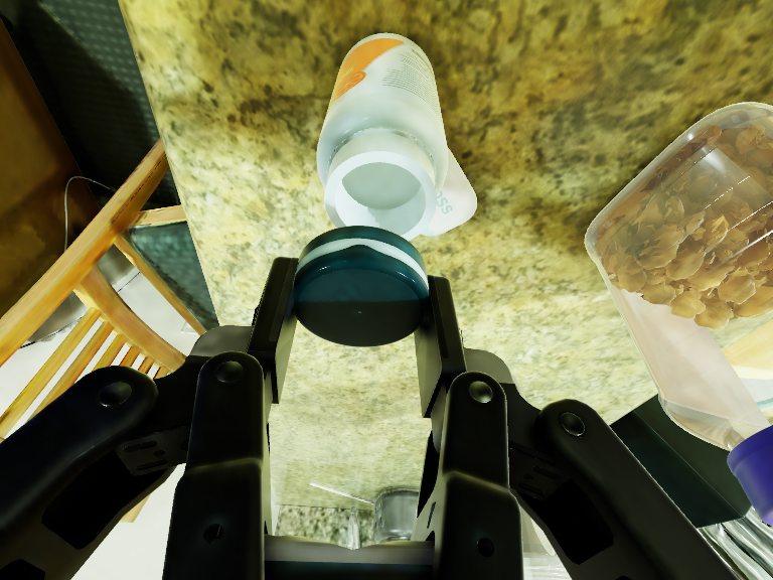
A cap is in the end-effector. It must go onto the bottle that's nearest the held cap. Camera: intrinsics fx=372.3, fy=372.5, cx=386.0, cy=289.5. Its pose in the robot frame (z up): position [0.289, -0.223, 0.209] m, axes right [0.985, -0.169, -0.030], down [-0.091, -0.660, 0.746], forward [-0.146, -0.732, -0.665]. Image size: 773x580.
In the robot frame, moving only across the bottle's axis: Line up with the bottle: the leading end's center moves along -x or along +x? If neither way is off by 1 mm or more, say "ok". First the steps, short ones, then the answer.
Move right ≈ 3.9 mm, along [0.96, -0.26, 0.00]
Move farther from the camera ≈ -9.5 mm, along [-0.26, -0.96, 0.00]
x: 3.9 × 0.96 + -9.5 × -0.26 = 6.2 mm
Answer: +x
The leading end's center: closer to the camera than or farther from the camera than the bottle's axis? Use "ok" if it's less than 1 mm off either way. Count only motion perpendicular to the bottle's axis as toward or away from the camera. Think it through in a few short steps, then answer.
Leading end at [362, 275], bottle at [380, 204]
Gap along the axis ≈ 25.1 mm
Pushed straight on, it lands at [367, 225]
Its miss has a component of 22.0 px farther from the camera
Scale that way ≈ 2.32 px/mm
Offset = 22.0 / 2.32 = 9.5 mm
Answer: Farther
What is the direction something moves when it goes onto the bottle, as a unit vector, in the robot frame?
[0.00, 0.00, -1.00]
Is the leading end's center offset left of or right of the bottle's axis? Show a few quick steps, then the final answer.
Leading end at [362, 275], bottle at [380, 204]
Gap along the axis ≈ 25.1 mm
Pushed straight on, it lands at [367, 225]
Its miss has a component of 11.1 px left
Scale that way ≈ 2.86 px/mm
Offset = 11.1 / 2.86 = 3.9 mm
Answer: Left
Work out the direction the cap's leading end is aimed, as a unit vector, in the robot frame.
[-0.02, 0.01, -1.00]
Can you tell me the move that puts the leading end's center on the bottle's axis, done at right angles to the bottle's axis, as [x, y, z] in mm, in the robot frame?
[6.2, 8.1, 0.0]
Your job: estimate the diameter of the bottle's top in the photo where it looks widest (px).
112
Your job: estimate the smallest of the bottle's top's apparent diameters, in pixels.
94
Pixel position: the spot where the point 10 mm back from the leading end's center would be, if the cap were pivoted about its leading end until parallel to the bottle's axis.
[359, 299]
